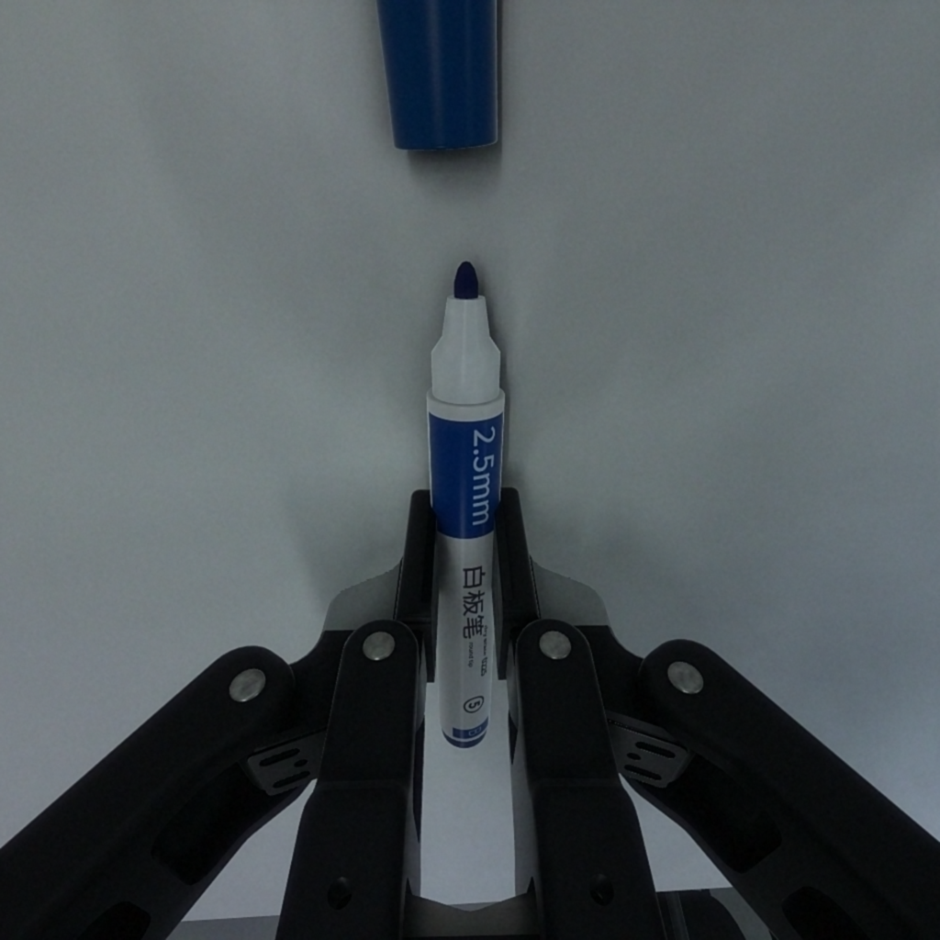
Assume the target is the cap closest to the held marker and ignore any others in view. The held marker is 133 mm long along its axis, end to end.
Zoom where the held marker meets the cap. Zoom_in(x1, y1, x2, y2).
zoom_in(270, 60, 620, 410)
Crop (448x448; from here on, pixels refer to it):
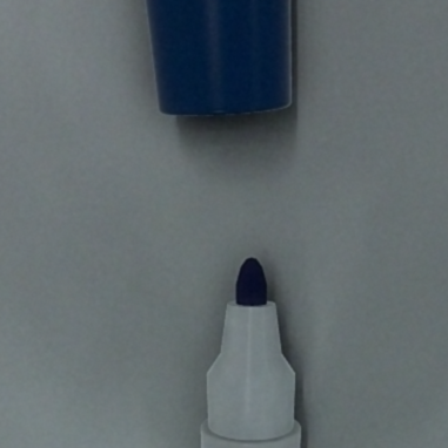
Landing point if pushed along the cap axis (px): [244, 110]
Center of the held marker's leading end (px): [251, 257]
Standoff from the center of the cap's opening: 0.017 m
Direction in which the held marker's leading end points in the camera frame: [0.01, -0.88, -0.48]
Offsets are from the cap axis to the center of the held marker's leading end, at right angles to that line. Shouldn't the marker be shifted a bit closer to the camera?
No
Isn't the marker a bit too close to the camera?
Yes
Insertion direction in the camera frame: [-0.04, -0.78, -0.63]
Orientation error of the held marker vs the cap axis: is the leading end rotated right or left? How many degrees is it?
Right, 3 degrees
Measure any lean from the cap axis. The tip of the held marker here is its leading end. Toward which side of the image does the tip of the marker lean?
Right
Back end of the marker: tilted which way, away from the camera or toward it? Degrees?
Toward the camera, 10°
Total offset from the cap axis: 0.004 m
